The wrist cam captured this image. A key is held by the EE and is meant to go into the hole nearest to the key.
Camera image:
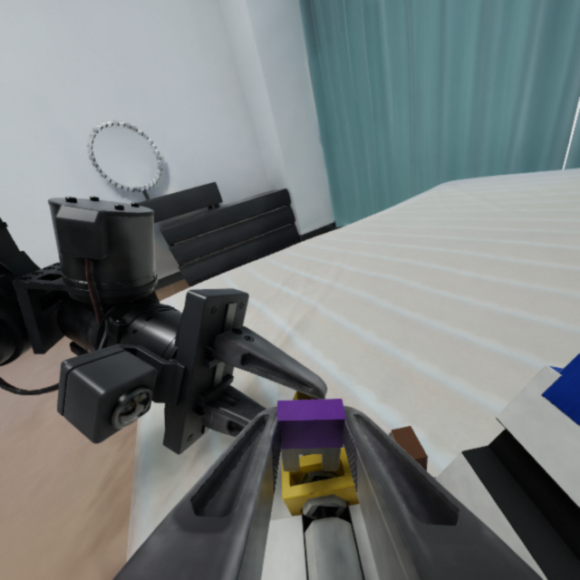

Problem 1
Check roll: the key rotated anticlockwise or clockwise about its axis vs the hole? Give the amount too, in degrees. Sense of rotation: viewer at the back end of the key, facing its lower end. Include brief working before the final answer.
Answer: Across its lower end, its midline runs from (285, 469) to (335, 468)
Matched to the hole, that would run from (285, 471) to (335, 466)
So it's rolled about 3° clockwise
Answer: Clockwise, 3°
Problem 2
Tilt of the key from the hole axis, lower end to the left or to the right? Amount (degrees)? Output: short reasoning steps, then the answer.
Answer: Lower end at (310, 468)
30 mm back along its center line: (310, 429)
If it were straight, that would be at (295, 429)
The difference has a component of 14.4 px to the right
At about 2.65 px/mm, that's 14.4 / 2.65 = 5.4 mm
Its back end leans asin(5.4 / 30) = 10° that way, so its lower end points to the left
Answer: Left, 10°
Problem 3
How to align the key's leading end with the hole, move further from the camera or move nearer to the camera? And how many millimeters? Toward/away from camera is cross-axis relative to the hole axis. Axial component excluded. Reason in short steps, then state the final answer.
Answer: Lower end at (310, 468), hole at (315, 472)
Gap along the axis ≈ 3.2 mm
Pushed straight in, it lands at (312, 472)
Its miss has a component of 1.9 px further from the camera
Scale that way ≈ 2.54 px/mm
Offset = 1.9 / 2.54 = 0.7 mm
Answer: Nearer, 0.7 mm
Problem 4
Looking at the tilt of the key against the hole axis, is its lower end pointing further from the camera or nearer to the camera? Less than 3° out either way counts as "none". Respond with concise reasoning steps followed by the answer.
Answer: Lower end at (310, 468)
30 mm back along its center line: (310, 429)
If it were straight, that would be at (295, 429)
The difference has a component of 6.5 px nearer to the camera
At about 2.54 px/mm, that's 6.5 / 2.54 = 2.6 mm
Its back end leans asin(2.6 / 30) = 5° that way, so its lower end points further from the camera
Answer: Further
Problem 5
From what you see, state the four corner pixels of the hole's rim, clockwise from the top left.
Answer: (289, 469), (341, 459), (344, 475), (289, 486)
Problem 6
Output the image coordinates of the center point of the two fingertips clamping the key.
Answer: (310, 420)
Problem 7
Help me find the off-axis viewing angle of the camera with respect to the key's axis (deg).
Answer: 23°
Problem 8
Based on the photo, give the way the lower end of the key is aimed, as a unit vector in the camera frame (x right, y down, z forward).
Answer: [0.04, 0.88, 0.47]
